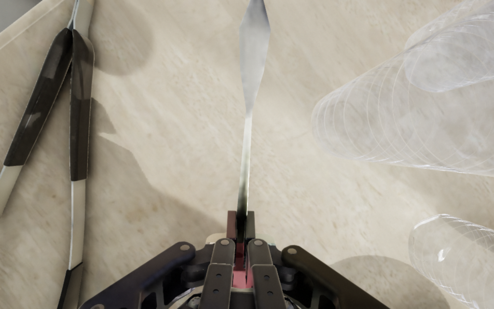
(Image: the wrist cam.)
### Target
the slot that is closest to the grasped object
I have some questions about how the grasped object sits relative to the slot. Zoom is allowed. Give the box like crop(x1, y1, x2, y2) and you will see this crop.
crop(190, 170, 290, 270)
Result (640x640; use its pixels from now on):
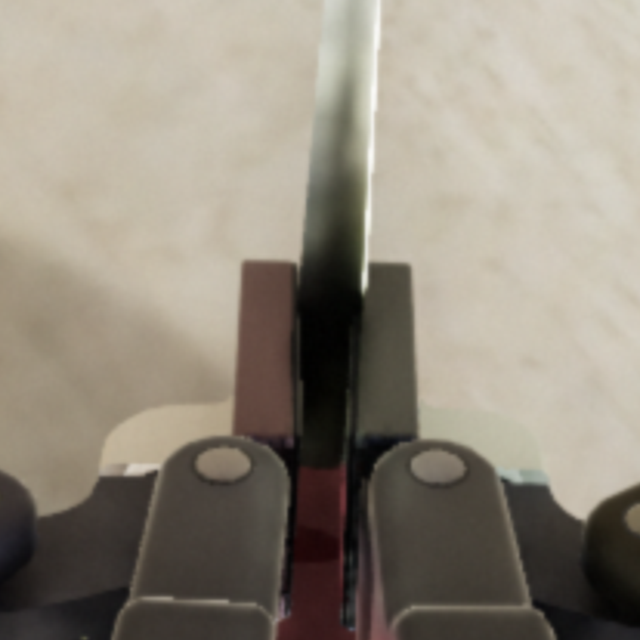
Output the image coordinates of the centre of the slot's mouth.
[294, 543]
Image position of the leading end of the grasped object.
[319, 466]
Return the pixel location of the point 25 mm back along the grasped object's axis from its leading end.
[333, 260]
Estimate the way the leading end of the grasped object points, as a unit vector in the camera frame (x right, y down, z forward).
[-0.07, 0.97, 0.23]
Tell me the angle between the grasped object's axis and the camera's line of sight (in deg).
57
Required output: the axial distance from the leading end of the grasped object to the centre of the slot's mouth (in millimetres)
9
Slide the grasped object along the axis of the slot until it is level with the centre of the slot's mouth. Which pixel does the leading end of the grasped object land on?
[314, 534]
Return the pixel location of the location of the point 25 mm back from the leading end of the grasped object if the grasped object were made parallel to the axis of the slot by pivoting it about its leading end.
[334, 273]
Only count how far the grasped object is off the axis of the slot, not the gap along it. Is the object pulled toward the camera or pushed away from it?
pushed
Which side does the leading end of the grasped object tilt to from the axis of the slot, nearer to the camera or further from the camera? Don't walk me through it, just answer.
Nearer
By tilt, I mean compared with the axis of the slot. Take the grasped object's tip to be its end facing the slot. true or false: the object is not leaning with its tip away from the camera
true
